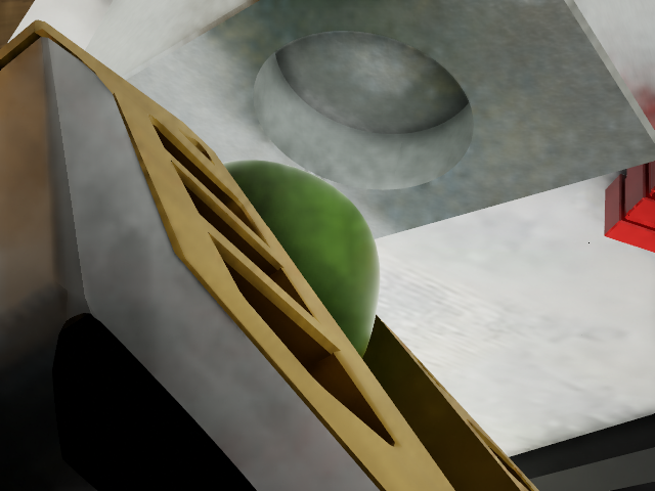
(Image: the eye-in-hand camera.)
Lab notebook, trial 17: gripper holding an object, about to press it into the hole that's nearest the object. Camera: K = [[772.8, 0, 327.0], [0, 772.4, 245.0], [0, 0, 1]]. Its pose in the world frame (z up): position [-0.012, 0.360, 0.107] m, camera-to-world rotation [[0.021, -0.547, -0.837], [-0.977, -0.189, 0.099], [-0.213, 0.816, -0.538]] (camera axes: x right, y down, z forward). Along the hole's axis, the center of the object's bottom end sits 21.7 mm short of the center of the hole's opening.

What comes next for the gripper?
Swing the object's back end 5° away from the viewer, pivoting on its leading end. Shift the object 7 mm to the right. Then guide it straight in.
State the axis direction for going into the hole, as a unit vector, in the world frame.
[0.00, 0.00, -1.00]
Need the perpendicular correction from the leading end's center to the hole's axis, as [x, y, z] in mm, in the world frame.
[-1.8, -6.8, 0.0]
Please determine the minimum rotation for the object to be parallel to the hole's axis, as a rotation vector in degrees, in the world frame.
[-1, -5, 0]
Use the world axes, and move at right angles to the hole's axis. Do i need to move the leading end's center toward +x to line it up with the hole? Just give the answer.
No
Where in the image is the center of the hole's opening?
(361, 119)
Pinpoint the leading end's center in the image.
(275, 226)
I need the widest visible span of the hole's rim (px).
224 px
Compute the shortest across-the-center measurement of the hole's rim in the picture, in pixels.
153 px
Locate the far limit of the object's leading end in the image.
(262, 281)
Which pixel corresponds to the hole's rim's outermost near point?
(387, 37)
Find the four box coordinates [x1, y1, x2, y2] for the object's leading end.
[178, 152, 376, 288]
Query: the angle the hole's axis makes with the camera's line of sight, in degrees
48°
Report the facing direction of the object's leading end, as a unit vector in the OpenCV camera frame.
[0.20, -0.77, 0.61]
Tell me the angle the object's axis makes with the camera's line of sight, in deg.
52°
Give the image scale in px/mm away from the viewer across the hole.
4.8
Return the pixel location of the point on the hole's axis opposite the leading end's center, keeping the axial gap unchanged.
(328, 244)
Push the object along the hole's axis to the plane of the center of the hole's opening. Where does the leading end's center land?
(314, 102)
